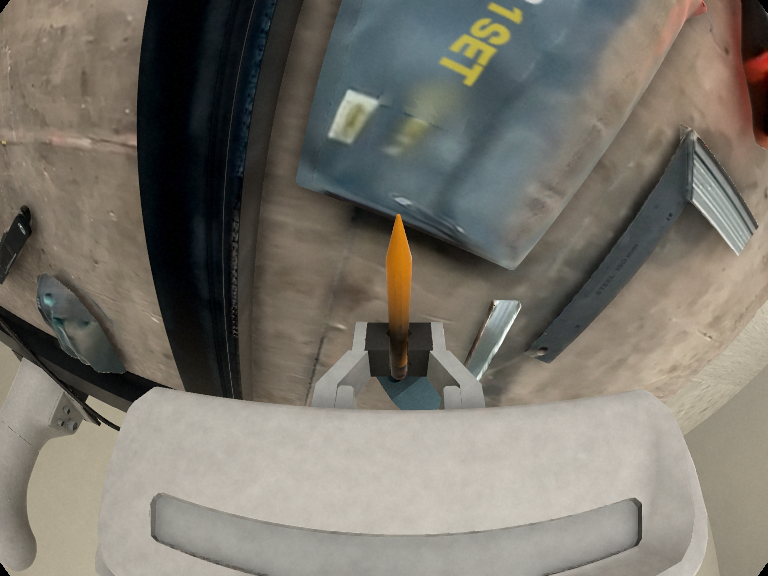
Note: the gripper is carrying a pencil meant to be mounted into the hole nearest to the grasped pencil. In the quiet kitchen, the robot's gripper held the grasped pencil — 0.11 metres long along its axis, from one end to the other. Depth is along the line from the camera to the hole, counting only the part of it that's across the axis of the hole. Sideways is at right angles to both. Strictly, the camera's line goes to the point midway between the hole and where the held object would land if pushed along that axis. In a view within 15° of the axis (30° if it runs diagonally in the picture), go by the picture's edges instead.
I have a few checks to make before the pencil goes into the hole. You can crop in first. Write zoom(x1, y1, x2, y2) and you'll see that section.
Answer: zoom(360, 310, 460, 410)
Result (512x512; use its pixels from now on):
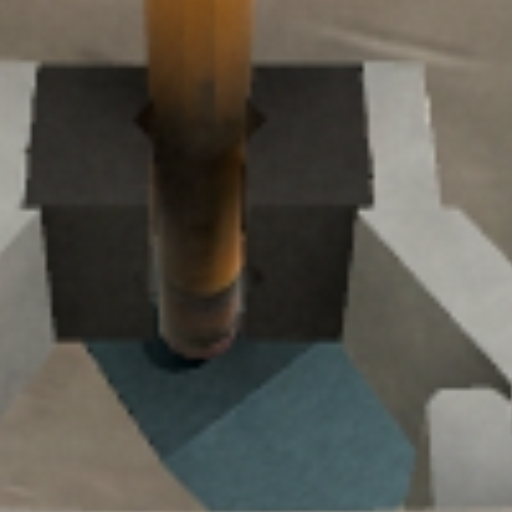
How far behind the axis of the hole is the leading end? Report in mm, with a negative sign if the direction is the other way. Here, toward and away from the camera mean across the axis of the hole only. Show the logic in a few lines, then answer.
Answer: Leading end at (198, 329), hole at (187, 328)
Gap along the axis ≈ 2.8 mm
Pushed straight in, it lands at (209, 342)
Its miss has a component of 24.6 px toward the viewer
Scale that way ≈ 6.89 px/mm
Offset = 24.6 / 6.89 = 3.6 mm
Final answer: -3.6
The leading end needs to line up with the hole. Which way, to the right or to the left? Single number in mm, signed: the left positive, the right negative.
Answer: 0.9
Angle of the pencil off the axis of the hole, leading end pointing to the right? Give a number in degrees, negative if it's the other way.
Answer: -14
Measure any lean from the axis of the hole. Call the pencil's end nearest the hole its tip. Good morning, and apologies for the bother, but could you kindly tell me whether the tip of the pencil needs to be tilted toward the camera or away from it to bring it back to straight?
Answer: Toward
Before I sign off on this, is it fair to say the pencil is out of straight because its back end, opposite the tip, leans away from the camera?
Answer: No
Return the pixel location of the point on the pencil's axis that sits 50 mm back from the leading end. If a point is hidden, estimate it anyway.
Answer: (199, 96)
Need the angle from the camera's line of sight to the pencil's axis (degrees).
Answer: 22 deg
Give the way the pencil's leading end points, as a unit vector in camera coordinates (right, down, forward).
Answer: [0.04, 0.61, 0.80]
